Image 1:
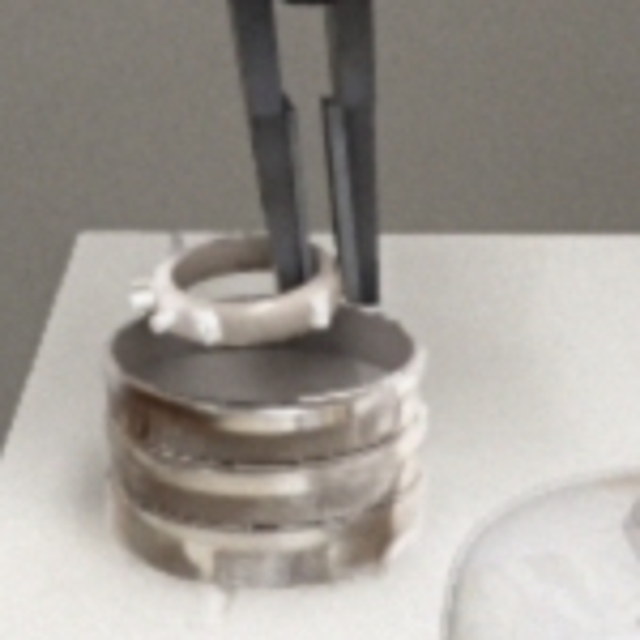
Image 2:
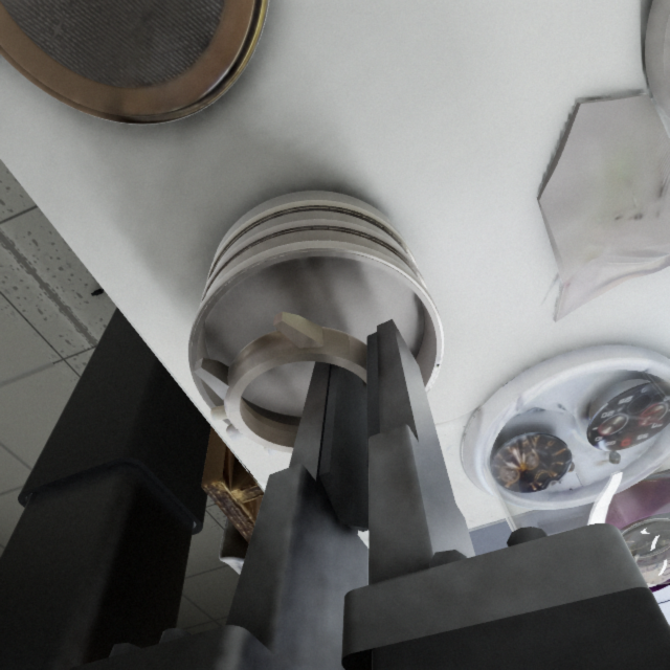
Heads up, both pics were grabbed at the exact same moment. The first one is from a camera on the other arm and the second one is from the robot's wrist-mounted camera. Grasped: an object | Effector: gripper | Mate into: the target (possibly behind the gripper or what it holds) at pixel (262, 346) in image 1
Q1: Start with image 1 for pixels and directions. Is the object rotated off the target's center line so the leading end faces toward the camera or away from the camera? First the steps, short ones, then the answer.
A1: If it were straight, the object would be seen about 71° from end-on
It's seen about 66° from end-on
Its rear end leans 71 - 66 = 5° toward the camera, so its leading end points away from the camera
=> Away
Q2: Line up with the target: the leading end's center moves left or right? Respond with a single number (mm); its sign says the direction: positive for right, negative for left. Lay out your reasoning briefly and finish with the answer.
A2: Leading end at [248, 308], target at [262, 346]
Gap along the axis ≈ 7.9 mm
Pushed straight in, it lands at [248, 343]
Its miss has a component of 13.7 px left
Scale that way ≈ 4.72 px/mm
Offset = 13.7 / 4.72 = 2.9 mm
=> 2.9
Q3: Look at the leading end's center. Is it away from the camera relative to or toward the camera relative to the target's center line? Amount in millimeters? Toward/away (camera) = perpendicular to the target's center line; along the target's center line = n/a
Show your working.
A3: Image 1: leading end at [248, 308], target at [262, 346]
Image 2: leading end at [306, 381], target at [318, 364]
Let g be the gap along the axis, d the offset away from image 1's camera, and s the offset to the right in image 1
s ≈ -2.9 mm
In image 1 it looks 8.2 mm out along the axis: 0.94 g + 0.34 d = 8.2
In image 2 it looks 4.1 mm out along the axis: 0.63 g - 0.73 d - 0.28 s = 4.1
Solving: g = 7.9 mm, d = 2.3 mm
=> Away, 2.3 mm
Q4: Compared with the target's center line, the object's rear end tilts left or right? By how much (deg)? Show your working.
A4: Leading end at [248, 308]
10 mm back along its center line: [244, 264]
If it were straight, that would be at [248, 263]
The difference has a component of 3.3 px left
At about 4.76 px/mm, that's 3.3 / 4.76 = 0.7 mm
Its rear end leans asin(0.7 / 10) = 4° that way, so its leading end points right
=> Left, 4°
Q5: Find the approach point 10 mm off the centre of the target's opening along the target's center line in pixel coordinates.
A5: [262, 302]
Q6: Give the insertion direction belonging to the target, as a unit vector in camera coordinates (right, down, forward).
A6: [0.01, 0.95, 0.31]
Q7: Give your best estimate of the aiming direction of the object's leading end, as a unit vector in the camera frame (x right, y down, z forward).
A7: [0.08, 0.91, 0.40]
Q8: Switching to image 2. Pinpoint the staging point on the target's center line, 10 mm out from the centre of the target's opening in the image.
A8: [321, 388]
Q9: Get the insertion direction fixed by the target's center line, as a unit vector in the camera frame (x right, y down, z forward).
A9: [-0.08, -0.58, 0.81]
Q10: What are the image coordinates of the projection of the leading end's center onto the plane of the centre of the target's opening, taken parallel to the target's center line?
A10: [305, 362]
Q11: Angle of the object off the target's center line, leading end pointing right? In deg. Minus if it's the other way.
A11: 2
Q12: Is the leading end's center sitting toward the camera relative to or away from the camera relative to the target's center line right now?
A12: Toward
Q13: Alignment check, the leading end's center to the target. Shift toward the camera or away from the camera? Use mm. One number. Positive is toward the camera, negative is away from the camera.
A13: -1.0
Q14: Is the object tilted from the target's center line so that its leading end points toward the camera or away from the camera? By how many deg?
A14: Toward, 6°
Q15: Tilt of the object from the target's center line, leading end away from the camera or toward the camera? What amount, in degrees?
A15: Toward, 6°
